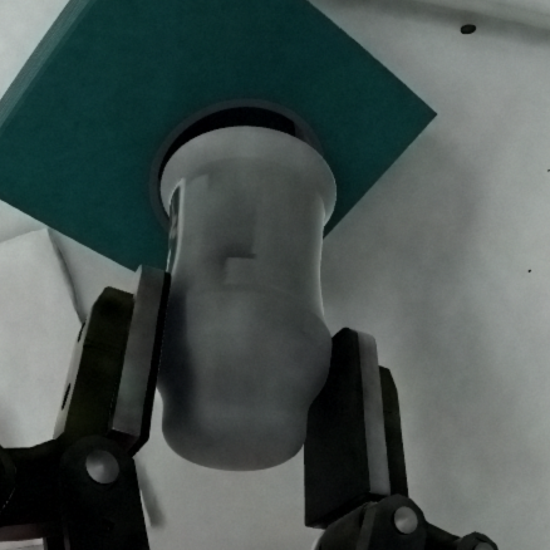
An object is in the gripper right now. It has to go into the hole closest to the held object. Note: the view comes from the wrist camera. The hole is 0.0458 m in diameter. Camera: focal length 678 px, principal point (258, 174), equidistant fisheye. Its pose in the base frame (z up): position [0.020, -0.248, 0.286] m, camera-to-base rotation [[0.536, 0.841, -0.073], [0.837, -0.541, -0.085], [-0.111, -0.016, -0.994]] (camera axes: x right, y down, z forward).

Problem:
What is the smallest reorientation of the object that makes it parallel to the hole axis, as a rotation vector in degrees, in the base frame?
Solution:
[-16, -5, 12]
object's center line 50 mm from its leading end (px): (237, 362)
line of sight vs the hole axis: 32.1 degrees

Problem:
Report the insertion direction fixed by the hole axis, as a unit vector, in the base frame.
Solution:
[-0.59, 0.00, -0.81]
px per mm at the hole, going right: 3.6

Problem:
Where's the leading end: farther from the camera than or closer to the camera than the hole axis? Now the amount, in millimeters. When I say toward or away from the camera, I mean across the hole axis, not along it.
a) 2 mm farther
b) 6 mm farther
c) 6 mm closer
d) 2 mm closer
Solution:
c

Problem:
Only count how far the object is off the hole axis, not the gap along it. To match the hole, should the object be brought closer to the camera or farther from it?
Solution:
Farther
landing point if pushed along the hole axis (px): (236, 163)

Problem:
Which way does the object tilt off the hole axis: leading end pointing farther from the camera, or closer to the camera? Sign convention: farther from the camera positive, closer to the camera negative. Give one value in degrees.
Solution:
-9.5

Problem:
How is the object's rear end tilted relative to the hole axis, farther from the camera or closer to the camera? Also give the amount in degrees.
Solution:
farther, 9.5 degrees
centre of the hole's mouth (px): (239, 182)

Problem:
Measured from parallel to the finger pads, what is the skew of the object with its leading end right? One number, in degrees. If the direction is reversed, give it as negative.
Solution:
-0.3

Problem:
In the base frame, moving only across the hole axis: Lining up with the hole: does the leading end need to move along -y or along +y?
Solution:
-y
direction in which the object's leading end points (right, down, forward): [0.03, -0.70, 0.72]
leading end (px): (248, 191)

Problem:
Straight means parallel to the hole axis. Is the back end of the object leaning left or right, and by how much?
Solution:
Left, 18.6°

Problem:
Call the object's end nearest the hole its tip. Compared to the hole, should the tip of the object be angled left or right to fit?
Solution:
Left.
